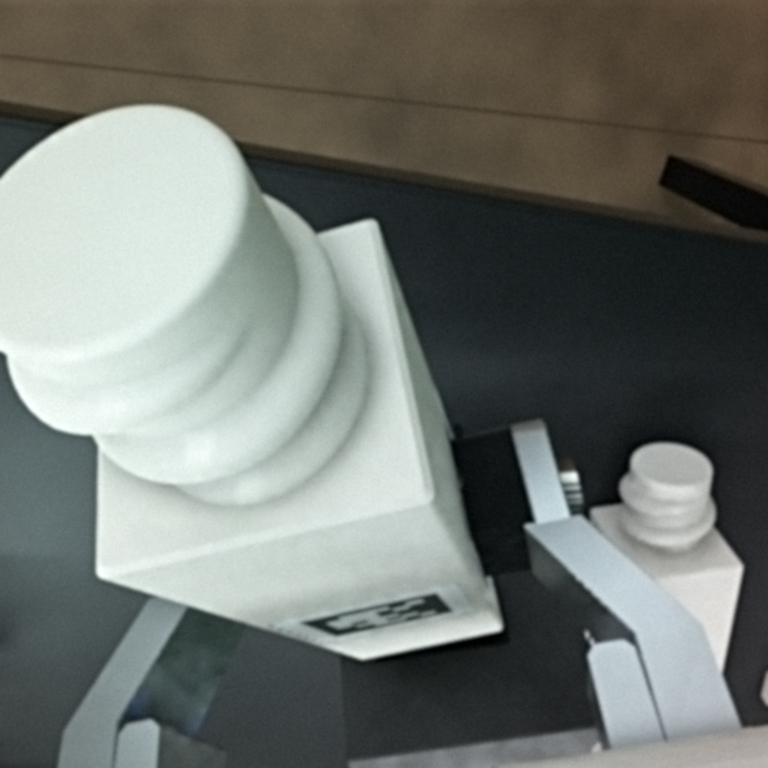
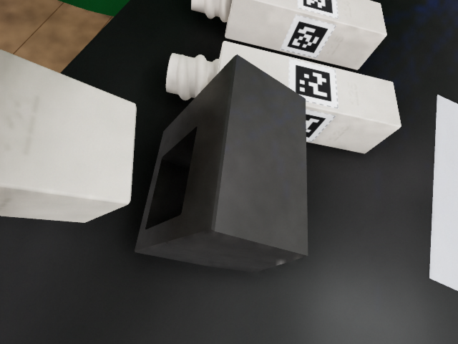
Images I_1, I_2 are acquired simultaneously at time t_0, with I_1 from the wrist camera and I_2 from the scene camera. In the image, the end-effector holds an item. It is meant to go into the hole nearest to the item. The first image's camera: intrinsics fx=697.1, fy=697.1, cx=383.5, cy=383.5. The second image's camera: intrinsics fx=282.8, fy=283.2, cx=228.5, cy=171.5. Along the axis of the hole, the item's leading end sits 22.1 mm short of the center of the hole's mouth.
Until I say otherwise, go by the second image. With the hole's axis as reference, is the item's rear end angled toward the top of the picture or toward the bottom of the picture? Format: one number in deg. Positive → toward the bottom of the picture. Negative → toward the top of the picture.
5
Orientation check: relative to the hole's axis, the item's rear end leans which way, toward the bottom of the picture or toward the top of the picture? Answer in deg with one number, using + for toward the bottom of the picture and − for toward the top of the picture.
5
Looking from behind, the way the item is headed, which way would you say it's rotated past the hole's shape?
Counterclockwise.
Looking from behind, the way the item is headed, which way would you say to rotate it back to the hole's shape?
Clockwise.
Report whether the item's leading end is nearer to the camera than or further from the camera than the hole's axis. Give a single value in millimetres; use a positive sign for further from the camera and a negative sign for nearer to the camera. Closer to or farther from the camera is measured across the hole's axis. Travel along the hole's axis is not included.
-6.3
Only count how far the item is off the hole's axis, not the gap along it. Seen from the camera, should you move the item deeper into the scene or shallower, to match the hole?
Deeper
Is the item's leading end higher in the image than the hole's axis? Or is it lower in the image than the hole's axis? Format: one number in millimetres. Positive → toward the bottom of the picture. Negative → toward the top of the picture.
1.8
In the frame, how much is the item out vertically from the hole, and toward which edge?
1.8 mm, toward the bottom edge
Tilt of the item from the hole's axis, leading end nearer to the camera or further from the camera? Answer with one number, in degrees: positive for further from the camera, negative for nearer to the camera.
14
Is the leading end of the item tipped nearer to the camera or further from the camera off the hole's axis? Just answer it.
Further
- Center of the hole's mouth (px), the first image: [431, 585]
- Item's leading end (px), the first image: [417, 571]
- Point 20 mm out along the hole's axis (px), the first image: [431, 552]
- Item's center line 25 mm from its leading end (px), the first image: [395, 547]
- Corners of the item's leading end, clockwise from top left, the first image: [340, 519], [470, 489], [503, 630], [360, 659]
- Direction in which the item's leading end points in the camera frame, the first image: [0.21, 0.42, 0.88]
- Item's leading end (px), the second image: [110, 166]
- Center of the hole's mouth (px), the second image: [169, 180]
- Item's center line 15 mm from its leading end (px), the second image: [58, 154]
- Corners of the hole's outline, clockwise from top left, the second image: [162, 157], [197, 125], [181, 214], [145, 230]
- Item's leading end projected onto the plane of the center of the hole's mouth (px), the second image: [173, 187]
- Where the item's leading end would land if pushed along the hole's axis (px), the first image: [418, 607]
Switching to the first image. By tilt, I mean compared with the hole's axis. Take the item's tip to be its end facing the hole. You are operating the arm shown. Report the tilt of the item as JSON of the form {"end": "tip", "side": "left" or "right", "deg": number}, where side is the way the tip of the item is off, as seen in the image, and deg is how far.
{"end": "tip", "side": "right", "deg": 9}
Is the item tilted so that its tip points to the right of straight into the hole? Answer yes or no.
yes
